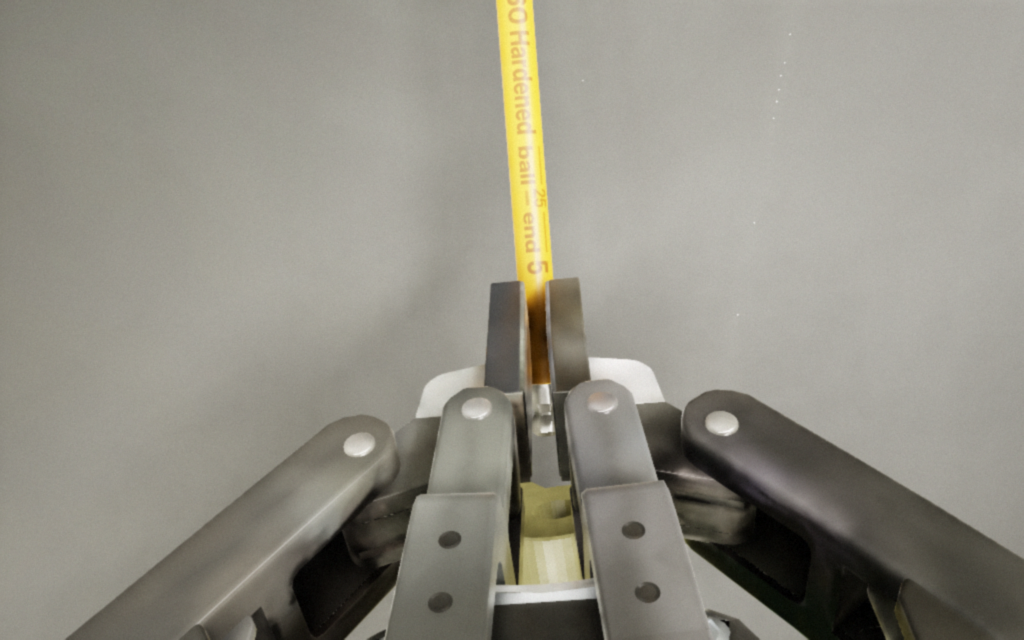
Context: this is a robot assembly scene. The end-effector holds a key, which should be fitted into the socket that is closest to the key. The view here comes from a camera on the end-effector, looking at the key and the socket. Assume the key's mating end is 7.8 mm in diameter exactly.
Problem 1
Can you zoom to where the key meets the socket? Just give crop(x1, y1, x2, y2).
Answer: crop(400, 280, 710, 590)
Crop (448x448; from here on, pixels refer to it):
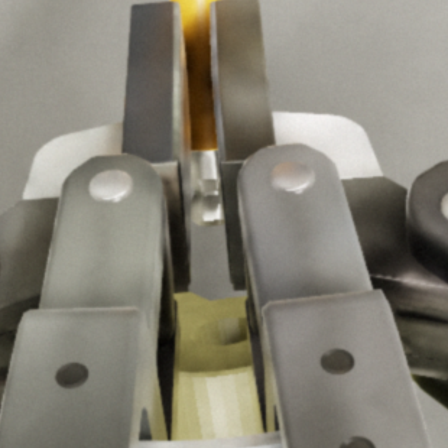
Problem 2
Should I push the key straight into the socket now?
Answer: No. Swing the key's tail end 5 degrees left and 5 degrees to the near side, pivoting on its leading end. Move the key 2.0 mm to the near side. Then guide it straight in.
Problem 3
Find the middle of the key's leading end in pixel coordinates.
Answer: (212, 223)
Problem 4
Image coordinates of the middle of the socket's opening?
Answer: (226, 331)
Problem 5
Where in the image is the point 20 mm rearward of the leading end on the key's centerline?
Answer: (201, 89)
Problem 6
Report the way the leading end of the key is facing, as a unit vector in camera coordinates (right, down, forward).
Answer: [0.08, 1.00, 0.03]
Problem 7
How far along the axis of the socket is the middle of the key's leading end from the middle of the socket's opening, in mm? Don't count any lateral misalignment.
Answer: 15.9 mm
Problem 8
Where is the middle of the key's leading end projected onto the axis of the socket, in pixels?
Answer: (210, 227)
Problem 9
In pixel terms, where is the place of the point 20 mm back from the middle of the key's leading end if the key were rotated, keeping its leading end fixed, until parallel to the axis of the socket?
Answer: (191, 92)
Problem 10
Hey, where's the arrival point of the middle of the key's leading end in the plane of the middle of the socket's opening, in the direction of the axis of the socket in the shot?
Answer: (229, 325)
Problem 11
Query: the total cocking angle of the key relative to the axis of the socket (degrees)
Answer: 7
